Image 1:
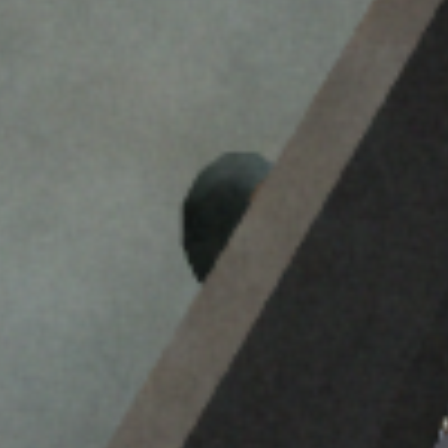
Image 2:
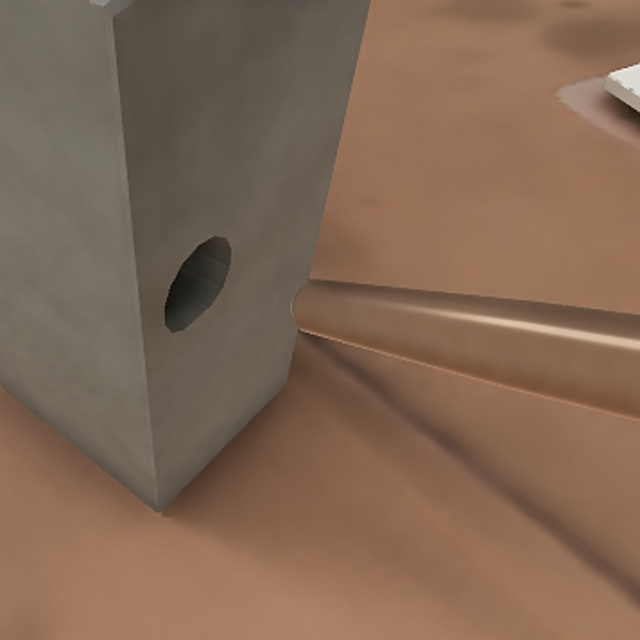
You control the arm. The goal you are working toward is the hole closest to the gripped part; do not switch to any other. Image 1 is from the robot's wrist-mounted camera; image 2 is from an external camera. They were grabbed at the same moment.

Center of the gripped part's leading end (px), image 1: (283, 211)
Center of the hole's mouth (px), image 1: (256, 232)
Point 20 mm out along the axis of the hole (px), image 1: (363, 153)
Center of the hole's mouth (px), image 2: (199, 285)
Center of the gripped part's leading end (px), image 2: (298, 303)
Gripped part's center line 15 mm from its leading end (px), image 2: (444, 330)
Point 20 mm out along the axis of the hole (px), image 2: (345, 363)
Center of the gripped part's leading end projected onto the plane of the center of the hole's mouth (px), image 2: (208, 258)
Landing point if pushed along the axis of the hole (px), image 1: (222, 257)
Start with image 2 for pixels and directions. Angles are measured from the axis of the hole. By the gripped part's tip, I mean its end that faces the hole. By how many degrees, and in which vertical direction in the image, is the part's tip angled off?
13.6° down
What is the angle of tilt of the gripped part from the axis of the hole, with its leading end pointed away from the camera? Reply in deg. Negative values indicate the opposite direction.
12.1
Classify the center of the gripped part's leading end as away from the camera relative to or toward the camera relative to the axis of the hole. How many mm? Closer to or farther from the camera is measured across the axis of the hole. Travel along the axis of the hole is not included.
Toward, 1 mm
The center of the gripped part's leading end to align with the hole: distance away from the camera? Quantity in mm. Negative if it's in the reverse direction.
1
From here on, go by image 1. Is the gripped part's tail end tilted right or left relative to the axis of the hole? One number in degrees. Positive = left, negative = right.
10.2
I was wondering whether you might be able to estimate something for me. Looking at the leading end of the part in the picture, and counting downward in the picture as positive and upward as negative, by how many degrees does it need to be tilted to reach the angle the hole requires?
+14.8°
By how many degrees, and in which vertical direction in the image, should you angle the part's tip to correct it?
14.8° down
